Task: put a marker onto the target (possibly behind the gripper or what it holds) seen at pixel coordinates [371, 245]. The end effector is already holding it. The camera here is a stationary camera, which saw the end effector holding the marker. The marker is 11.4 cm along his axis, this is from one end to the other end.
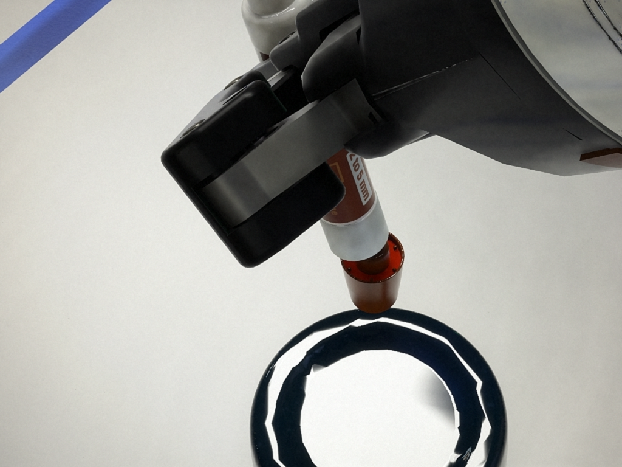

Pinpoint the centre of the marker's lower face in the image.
(358, 237)
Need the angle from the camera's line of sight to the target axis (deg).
31°
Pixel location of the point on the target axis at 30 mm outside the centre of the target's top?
(369, 189)
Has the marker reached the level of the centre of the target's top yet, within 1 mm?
No
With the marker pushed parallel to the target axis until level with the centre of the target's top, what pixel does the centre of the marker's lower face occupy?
(359, 248)
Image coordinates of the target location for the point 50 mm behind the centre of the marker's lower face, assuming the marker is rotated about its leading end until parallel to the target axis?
(352, 137)
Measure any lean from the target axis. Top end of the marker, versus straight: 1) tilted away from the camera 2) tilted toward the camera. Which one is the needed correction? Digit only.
2
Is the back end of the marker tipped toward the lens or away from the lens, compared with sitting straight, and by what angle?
Away from the lens, 9°
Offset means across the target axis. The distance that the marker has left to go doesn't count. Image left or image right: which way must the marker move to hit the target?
Image right
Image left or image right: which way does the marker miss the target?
Image left
